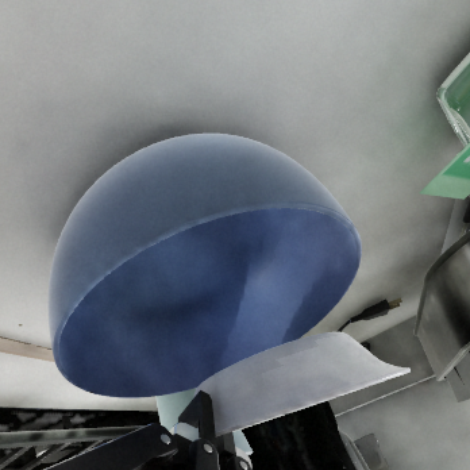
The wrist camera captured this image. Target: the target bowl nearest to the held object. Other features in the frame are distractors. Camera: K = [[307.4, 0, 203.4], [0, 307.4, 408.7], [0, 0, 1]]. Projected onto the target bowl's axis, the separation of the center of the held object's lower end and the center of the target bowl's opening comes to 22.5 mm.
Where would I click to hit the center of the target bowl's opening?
(211, 336)
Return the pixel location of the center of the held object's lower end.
(266, 365)
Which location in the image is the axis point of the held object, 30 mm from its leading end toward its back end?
(283, 410)
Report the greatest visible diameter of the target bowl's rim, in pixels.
318 px
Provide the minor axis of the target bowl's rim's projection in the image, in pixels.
154 px
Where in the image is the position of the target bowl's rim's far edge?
(233, 373)
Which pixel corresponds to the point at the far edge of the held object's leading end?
(267, 375)
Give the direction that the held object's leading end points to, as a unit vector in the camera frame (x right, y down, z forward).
[-0.32, -0.94, 0.10]
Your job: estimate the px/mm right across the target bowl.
1.7
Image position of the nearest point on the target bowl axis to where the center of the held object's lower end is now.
(225, 370)
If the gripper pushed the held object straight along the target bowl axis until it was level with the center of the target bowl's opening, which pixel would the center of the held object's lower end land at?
(252, 334)
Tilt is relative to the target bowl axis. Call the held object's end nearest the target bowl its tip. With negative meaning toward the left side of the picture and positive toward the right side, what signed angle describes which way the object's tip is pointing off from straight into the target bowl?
+3°
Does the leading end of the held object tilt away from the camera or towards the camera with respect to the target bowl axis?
towards
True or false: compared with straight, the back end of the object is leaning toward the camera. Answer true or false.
false
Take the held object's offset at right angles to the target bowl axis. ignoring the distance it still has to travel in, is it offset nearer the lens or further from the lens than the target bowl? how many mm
further from the lens, 23 mm
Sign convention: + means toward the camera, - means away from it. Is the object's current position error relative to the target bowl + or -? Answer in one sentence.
The error is -.
